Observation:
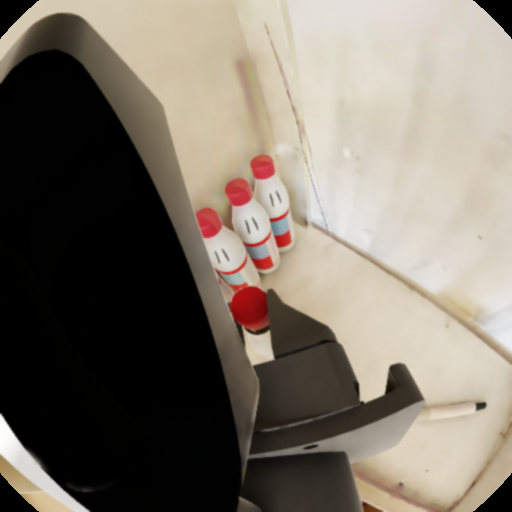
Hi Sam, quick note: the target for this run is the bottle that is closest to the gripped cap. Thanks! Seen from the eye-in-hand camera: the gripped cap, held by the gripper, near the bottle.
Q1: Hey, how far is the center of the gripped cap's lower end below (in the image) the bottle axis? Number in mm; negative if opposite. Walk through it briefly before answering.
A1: Bottom at (255, 310), bottle at (257, 318)
Gap along the axis ≈ 2.8 mm
Pushed straight on, it lands at (256, 312)
Its miss has a component of 6.9 px up in the image
Scale that way ≈ 1.49 px/mm
Offset = 6.9 / 1.49 = 4.6 mm
Final answer: -4.6
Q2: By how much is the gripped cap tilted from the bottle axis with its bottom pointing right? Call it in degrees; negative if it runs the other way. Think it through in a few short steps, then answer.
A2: Bottom at (255, 310)
10 mm back along its center line: (250, 306)
If it were straight, that would be at (251, 306)
The difference has a component of 0.9 px left
At about 1.64 px/mm, that's 0.9 / 1.64 = 0.5 mm
Its top leans asin(0.5 / 10) = 3° that way, so its bottom points right
Final answer: +3
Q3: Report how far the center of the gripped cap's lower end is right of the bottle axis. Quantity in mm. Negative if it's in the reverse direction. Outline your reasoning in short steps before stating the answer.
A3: Bottom at (255, 310), bottle at (257, 318)
Gap along the axis ≈ 2.8 mm
Pushed straight on, it lands at (256, 312)
Its miss has a component of 1.5 px left
Scale that way ≈ 1.53 px/mm
Offset = 1.5 / 1.53 = 1.0 mm
Final answer: -1.0
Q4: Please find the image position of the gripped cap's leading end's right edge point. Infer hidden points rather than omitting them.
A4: (274, 309)
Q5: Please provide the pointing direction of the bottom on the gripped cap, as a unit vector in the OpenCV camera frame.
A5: [0.28, 0.47, 0.84]
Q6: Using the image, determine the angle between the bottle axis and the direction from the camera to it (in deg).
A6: 19°
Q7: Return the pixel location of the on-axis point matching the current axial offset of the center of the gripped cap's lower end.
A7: (256, 317)
